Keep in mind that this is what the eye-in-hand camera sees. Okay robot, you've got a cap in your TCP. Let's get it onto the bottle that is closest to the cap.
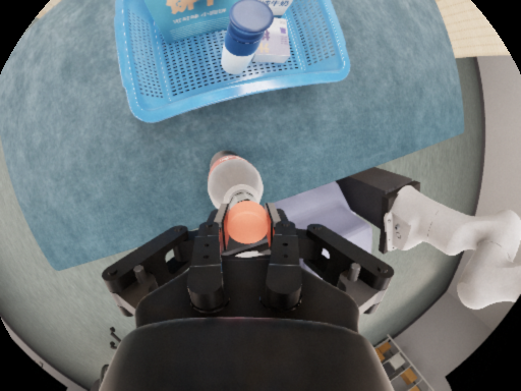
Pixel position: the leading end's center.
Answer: [247, 216]
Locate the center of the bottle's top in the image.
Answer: [245, 211]
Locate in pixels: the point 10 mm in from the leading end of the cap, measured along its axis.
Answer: [247, 223]
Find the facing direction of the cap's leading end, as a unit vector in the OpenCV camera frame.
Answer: [-0.07, -0.50, 0.86]
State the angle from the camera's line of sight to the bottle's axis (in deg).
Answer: 24°
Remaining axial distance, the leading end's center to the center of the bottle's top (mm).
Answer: 5.3 mm
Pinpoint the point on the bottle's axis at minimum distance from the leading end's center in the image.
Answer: [246, 213]
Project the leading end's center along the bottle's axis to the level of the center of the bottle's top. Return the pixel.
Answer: [246, 213]
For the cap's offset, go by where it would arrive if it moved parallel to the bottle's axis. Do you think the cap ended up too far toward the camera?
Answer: No
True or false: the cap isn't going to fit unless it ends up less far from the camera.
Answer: True
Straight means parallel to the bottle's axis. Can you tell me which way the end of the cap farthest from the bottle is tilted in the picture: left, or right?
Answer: Left
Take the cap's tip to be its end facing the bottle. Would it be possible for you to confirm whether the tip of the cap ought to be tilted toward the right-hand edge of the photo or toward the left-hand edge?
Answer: It ought to be tilted toward the left-hand edge.
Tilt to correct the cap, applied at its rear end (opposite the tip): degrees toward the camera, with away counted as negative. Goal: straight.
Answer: 8°
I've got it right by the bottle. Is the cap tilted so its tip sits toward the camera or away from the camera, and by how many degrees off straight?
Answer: Tip toward the camera, 8°
